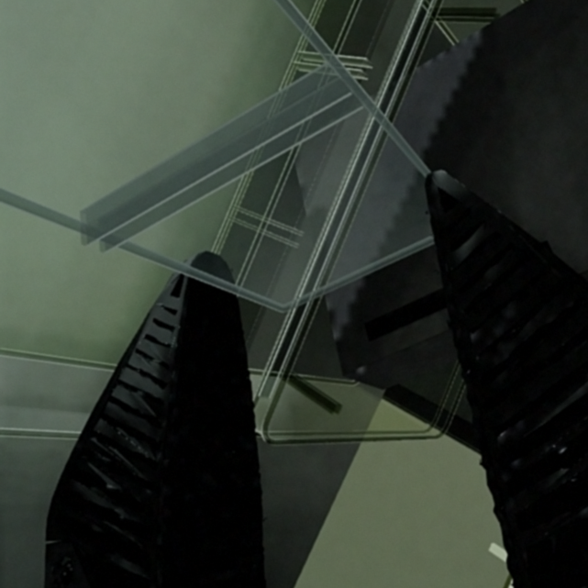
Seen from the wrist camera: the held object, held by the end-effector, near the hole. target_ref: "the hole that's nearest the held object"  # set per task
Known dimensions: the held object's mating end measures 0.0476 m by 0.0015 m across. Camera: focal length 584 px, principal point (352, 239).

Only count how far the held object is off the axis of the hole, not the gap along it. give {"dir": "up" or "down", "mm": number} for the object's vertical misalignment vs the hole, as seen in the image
{"dir": "down", "mm": 1}
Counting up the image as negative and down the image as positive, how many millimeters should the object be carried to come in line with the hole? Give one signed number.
-1 mm
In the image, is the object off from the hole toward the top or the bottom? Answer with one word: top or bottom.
bottom
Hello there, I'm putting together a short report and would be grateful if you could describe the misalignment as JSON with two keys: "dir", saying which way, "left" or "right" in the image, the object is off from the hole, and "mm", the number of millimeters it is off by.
{"dir": "left", "mm": 9}
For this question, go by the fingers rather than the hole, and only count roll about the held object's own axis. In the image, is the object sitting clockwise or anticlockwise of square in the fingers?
anticlockwise
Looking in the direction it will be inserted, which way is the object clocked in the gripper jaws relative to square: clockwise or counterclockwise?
Counterclockwise
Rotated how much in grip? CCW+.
+9°
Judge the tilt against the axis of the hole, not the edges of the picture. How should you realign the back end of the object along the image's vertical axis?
Tilt it up
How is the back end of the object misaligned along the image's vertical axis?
Tilted down
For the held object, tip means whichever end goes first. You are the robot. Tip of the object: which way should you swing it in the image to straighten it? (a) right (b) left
a
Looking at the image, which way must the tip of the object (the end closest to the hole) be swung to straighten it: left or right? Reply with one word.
right
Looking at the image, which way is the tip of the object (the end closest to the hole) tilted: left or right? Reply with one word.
left
